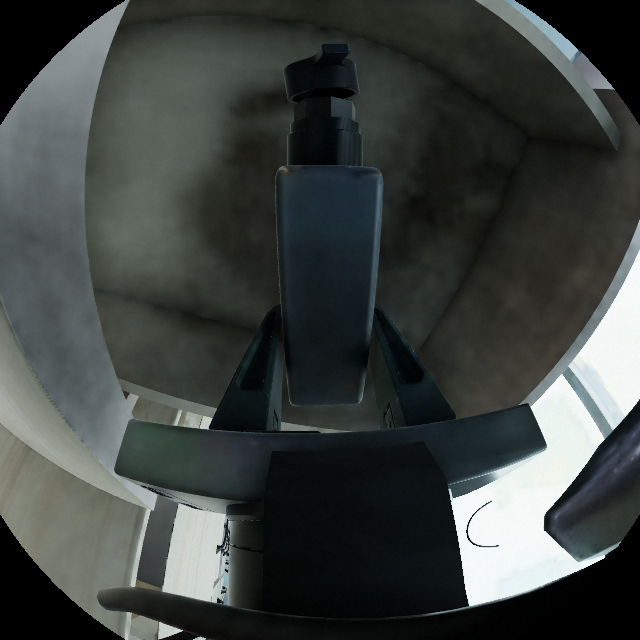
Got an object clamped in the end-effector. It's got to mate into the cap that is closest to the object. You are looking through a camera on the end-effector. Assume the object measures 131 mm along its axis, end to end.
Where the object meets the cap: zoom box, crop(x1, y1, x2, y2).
crop(120, 0, 410, 290)
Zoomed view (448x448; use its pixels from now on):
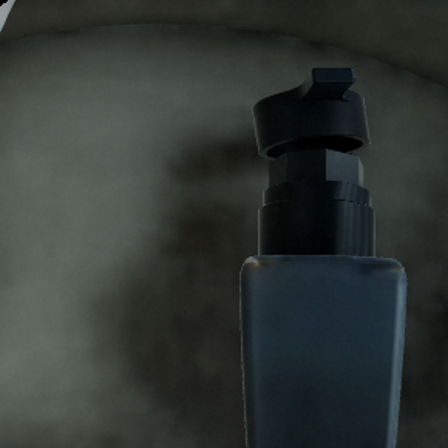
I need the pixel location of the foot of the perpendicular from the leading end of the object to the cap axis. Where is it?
(317, 166)
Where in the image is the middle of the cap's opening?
(314, 148)
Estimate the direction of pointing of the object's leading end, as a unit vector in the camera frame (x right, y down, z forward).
[0.00, -0.88, -0.48]
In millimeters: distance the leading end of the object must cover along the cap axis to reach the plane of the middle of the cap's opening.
5.7 mm
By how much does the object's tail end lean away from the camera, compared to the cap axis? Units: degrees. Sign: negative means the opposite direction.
-7
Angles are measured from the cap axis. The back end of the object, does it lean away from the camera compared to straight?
No
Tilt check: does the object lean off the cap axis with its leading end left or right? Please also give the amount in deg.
right, 7°
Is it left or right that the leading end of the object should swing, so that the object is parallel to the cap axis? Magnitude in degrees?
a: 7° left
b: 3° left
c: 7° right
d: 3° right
a
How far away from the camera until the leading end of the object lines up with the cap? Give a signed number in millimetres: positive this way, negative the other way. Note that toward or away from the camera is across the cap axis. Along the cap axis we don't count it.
+4.0
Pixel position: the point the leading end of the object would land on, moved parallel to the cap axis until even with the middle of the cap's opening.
(314, 145)
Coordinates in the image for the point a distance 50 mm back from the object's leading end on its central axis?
(316, 337)
